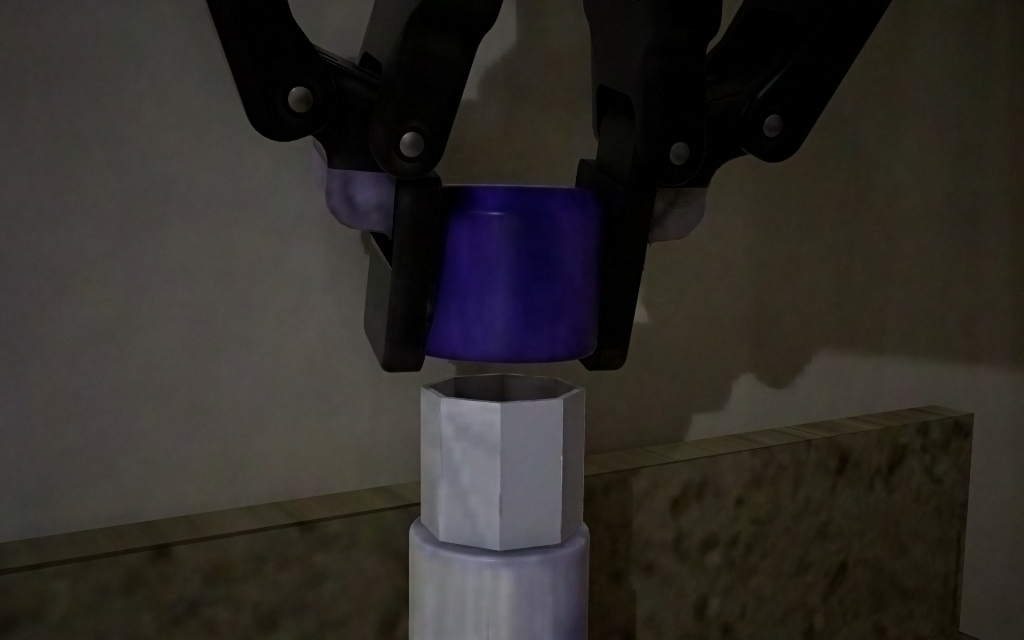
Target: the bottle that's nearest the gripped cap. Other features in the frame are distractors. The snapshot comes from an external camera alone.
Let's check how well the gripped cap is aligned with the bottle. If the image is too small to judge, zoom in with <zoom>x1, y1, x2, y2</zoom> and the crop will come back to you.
<zoom>330, 160, 630, 460</zoom>
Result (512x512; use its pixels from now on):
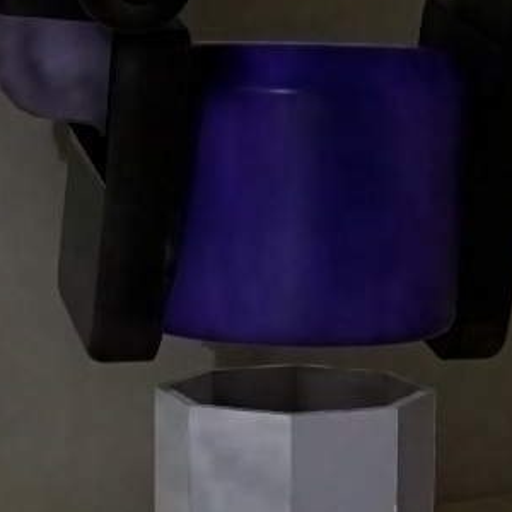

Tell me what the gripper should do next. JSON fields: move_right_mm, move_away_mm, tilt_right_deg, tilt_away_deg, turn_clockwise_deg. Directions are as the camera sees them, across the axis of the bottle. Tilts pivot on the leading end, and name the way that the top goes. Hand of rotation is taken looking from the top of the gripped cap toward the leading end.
{"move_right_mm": 0.2, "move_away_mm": 0.3, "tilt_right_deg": -1, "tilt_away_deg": -1, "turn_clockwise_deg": 0}

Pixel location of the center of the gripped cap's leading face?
[292, 326]

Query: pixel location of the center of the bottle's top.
[293, 387]

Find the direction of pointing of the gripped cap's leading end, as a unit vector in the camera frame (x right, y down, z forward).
[-0.02, 0.99, 0.11]

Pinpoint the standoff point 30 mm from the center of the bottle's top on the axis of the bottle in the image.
[296, 120]

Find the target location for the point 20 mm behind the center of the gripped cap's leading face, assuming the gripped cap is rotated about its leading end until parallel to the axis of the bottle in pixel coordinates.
[294, 147]

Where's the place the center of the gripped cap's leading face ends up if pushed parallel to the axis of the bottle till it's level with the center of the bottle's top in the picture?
[292, 388]
